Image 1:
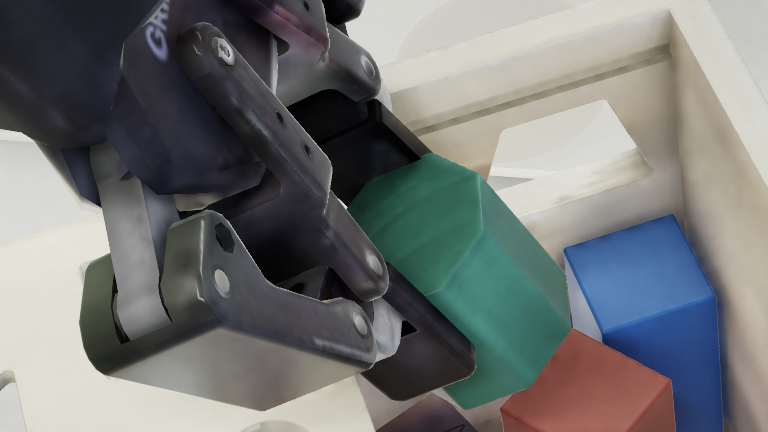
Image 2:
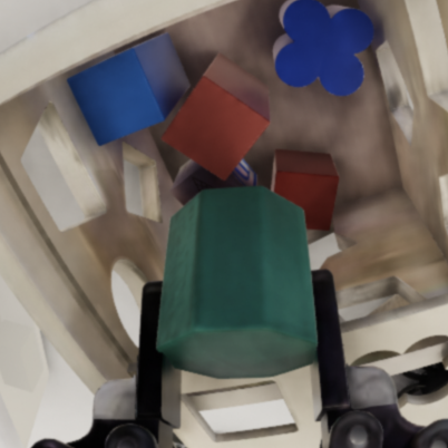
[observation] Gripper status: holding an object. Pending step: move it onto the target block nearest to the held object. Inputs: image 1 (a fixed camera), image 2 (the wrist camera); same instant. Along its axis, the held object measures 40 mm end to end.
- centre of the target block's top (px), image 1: (585, 393)
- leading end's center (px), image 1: (492, 329)
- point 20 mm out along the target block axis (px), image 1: (578, 340)
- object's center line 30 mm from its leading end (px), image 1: (424, 256)
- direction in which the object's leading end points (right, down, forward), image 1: [0.51, 0.55, 0.66]
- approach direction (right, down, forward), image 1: [0.14, 0.66, 0.74]
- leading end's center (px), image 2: (238, 229)
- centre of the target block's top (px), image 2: (214, 130)
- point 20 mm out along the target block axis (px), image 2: (207, 150)
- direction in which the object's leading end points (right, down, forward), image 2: [0.02, -0.79, 0.62]
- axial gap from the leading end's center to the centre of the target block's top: 39.1 mm
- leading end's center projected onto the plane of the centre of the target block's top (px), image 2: (244, 174)
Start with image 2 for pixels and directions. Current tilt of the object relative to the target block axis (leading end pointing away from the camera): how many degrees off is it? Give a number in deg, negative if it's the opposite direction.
-21
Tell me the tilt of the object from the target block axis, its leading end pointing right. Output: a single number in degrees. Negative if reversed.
-8
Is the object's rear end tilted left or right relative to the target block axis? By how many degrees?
right, 8°
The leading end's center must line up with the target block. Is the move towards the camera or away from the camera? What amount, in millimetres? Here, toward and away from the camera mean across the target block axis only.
towards, 14.6 mm
